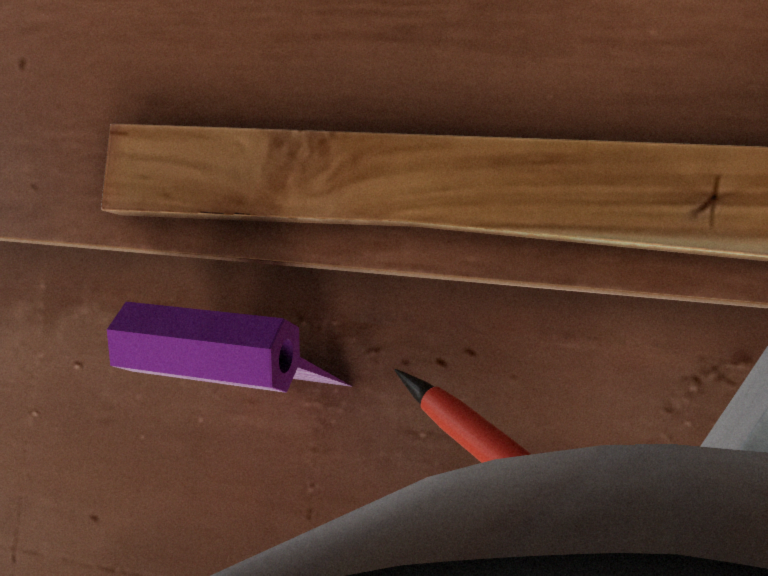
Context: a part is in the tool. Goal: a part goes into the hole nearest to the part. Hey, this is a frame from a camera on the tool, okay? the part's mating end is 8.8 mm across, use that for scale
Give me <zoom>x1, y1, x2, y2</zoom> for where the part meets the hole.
<zoom>190, 170, 510, 490</zoom>
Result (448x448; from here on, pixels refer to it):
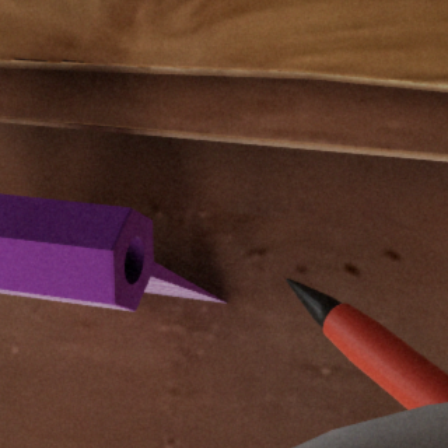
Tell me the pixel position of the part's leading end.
(287, 279)
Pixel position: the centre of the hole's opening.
(134, 260)
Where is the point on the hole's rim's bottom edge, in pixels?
(131, 284)
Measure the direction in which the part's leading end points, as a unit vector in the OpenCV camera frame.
[-0.66, -0.47, 0.59]
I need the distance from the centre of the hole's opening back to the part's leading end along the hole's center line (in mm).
31.7
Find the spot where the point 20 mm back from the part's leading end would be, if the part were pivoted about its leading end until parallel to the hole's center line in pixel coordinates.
(388, 291)
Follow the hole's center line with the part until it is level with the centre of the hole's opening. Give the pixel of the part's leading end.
(137, 261)
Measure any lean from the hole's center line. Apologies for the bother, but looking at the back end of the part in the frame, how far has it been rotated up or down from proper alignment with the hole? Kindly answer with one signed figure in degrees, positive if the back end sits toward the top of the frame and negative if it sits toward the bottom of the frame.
-27°
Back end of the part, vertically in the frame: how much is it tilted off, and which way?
27°, down
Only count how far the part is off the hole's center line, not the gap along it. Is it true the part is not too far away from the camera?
No
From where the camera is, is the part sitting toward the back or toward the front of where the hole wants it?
back
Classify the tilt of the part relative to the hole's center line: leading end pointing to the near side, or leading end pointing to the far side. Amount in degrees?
21 degrees to the far side
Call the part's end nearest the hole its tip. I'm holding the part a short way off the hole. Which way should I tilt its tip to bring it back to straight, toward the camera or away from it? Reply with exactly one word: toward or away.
toward
